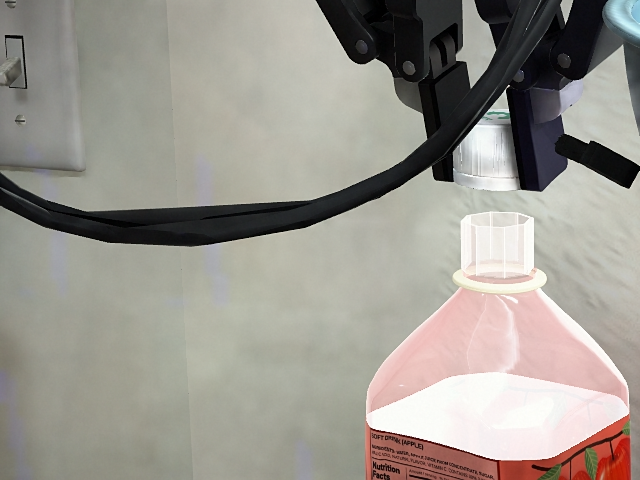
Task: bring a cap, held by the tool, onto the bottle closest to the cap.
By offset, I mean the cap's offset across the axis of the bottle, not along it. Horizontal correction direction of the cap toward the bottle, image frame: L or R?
L
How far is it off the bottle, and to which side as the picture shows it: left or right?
1.0 mm to the right
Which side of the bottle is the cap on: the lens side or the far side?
the far side
